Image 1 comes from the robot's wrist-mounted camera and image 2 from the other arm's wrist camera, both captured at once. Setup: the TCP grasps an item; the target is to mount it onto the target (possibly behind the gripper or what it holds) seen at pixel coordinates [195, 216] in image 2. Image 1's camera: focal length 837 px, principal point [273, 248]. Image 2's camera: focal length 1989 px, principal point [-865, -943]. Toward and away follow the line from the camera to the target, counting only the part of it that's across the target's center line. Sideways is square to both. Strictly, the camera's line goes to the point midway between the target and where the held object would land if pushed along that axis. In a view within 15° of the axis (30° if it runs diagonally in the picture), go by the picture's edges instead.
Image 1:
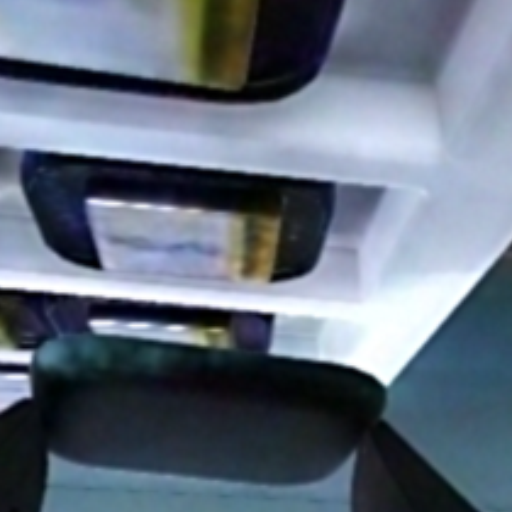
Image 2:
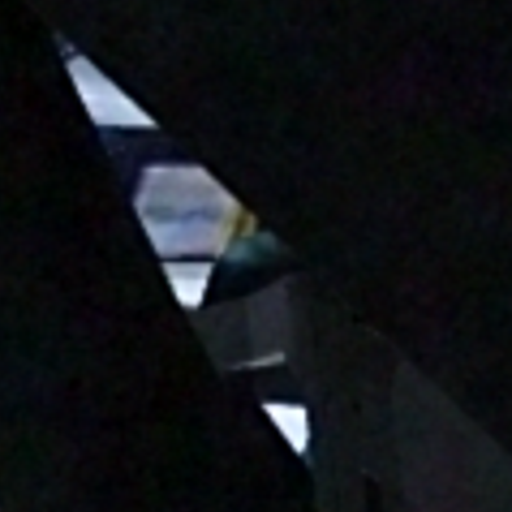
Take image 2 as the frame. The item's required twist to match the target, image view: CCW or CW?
CCW
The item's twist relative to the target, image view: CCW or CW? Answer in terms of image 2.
CW
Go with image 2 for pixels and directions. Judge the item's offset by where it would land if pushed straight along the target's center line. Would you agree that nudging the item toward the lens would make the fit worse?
Yes
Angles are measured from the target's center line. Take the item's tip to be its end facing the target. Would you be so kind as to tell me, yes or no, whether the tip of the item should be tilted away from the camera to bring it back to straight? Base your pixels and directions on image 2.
No
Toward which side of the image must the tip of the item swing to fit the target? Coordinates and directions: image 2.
Right
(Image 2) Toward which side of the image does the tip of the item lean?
Left
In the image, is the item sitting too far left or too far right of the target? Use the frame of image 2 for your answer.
Right
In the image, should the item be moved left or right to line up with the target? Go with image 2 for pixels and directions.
Left
